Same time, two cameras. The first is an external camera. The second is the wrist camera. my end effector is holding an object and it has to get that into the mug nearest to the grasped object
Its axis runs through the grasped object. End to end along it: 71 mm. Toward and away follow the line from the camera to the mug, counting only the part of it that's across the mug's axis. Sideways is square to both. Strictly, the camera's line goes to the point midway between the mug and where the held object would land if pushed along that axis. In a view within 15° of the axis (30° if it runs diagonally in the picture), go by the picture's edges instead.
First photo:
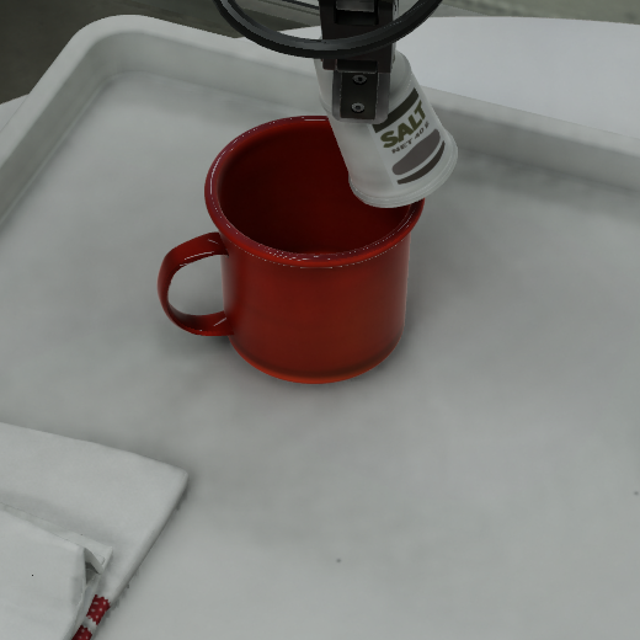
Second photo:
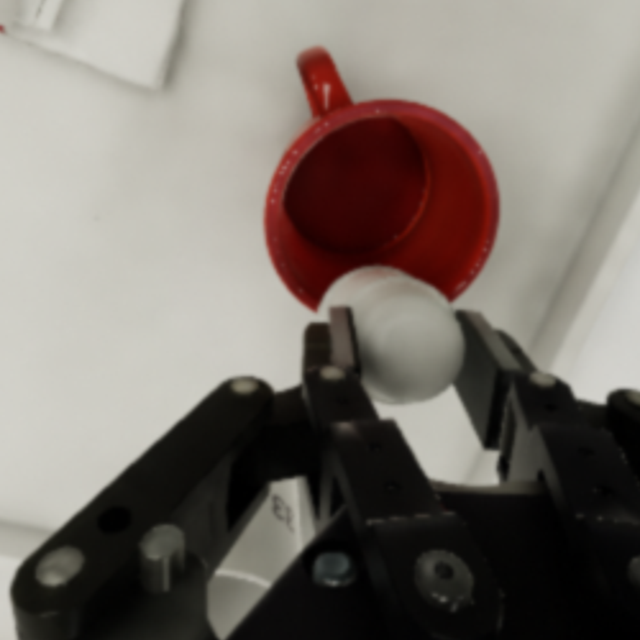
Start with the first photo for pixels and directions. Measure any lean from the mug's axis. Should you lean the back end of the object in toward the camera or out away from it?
away
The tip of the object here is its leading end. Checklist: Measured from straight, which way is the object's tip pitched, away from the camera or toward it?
The tip is pitched 2° away from the camera.
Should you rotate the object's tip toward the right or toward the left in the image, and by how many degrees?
Toward the left, 21°
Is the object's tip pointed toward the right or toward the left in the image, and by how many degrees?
Toward the right, 21°
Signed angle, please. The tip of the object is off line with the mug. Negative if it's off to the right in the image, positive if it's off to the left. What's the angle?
-21°
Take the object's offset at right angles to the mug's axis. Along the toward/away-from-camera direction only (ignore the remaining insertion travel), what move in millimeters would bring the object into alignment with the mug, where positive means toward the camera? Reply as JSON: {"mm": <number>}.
{"mm": -6}
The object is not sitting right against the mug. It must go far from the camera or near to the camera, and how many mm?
Far from the camera, by 6 mm.
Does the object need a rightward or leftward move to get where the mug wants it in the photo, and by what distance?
Leftward, 36 mm
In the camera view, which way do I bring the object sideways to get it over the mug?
To the left
